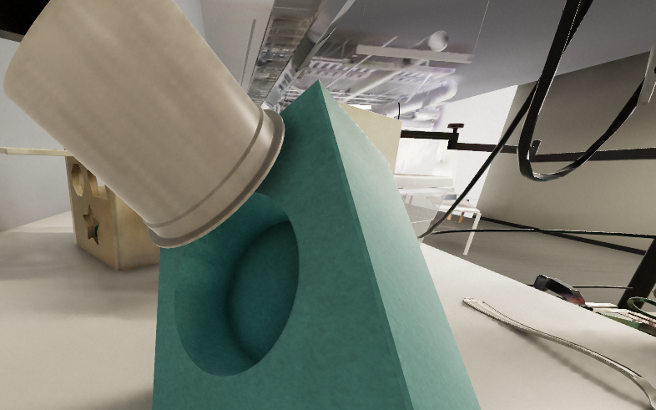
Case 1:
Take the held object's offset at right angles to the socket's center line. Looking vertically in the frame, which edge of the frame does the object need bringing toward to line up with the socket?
The bottom edge

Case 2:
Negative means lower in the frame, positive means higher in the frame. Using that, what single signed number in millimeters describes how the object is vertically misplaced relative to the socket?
+26.4 mm

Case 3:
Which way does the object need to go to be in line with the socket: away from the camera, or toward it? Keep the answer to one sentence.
It needs to go toward the camera.

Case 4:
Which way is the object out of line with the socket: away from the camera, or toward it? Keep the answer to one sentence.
It is out of line away from the camera.

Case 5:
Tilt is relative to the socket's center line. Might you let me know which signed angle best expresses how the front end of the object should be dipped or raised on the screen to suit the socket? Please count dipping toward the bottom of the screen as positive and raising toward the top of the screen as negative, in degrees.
-18.2°
